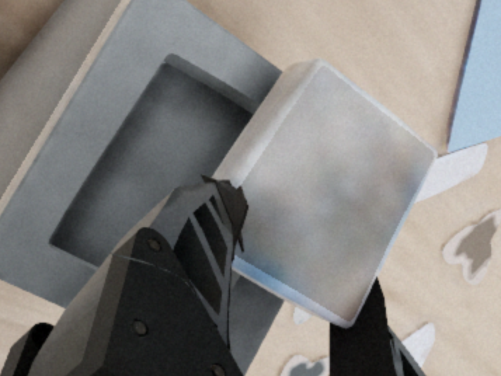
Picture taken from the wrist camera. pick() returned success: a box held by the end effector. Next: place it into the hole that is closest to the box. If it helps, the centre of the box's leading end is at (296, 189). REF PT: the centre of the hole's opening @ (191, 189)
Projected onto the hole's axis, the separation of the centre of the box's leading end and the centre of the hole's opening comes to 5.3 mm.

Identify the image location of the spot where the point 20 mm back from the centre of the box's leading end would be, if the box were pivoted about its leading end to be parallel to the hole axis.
(326, 192)
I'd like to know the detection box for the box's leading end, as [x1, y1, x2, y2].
[174, 53, 396, 317]
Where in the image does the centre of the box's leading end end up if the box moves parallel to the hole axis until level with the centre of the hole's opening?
(289, 188)
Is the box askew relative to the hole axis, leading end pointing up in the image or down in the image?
Down
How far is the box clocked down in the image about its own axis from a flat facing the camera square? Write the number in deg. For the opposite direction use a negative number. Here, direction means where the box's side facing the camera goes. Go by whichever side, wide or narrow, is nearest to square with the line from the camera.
-30.7
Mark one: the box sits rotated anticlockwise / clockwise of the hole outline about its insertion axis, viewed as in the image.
clockwise
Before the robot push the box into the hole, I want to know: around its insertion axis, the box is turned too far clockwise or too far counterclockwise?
Too far clockwise
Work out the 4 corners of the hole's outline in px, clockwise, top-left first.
(166, 39), (313, 142), (213, 327), (45, 245)
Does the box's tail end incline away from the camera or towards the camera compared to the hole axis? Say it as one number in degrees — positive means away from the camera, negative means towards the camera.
4.9
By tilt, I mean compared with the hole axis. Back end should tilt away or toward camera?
toward
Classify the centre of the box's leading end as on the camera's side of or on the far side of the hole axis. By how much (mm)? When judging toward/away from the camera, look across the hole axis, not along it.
Far side, 30.8 mm
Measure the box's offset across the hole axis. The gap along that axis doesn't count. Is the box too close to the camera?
No.
